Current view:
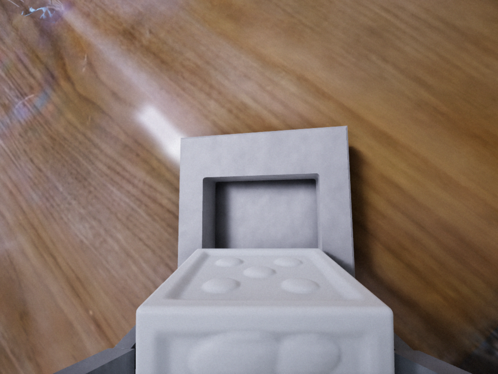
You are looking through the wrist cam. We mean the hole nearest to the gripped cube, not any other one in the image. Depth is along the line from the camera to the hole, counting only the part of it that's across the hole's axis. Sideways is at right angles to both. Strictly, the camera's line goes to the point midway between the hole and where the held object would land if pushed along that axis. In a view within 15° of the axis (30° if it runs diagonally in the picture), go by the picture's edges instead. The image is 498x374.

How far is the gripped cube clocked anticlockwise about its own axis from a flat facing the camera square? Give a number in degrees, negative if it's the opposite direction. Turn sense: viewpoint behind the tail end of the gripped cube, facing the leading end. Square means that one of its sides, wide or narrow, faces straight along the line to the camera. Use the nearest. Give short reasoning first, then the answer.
Across its leading end, its midline runs from (196, 310) to (321, 311)
Square to the camera, that would run from (196, 313) to (321, 308)
So it's rolled about 2° clockwise
Final answer: -2
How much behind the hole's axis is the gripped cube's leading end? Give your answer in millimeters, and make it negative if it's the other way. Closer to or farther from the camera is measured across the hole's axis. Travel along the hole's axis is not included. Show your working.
Leading end at (258, 310), hole at (258, 235)
Gap along the axis ≈ 7.2 mm
Pushed straight in, it lands at (261, 304)
Its miss has a component of 55.8 px away from the viewer
Scale that way ≈ 2.13 px/mm
Offset = 55.8 / 2.13 = 26.2 mm
Final answer: 26.2
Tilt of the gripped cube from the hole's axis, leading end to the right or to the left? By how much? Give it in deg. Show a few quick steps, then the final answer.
Leading end at (258, 310)
30 mm back along its center line: (260, 361)
If it were straight, that would be at (243, 352)
The difference has a component of 19.7 px to the right
At about 3.53 px/mm, that's 19.7 / 3.53 = 5.6 mm
Its tail end leans asin(5.6 / 30) = 11° that way, so its leading end points to the left
Final answer: 11° left
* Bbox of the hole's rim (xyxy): [201, 173, 324, 302]
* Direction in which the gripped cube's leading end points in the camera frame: [0.02, 0.03, 1.00]
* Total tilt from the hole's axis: 11°
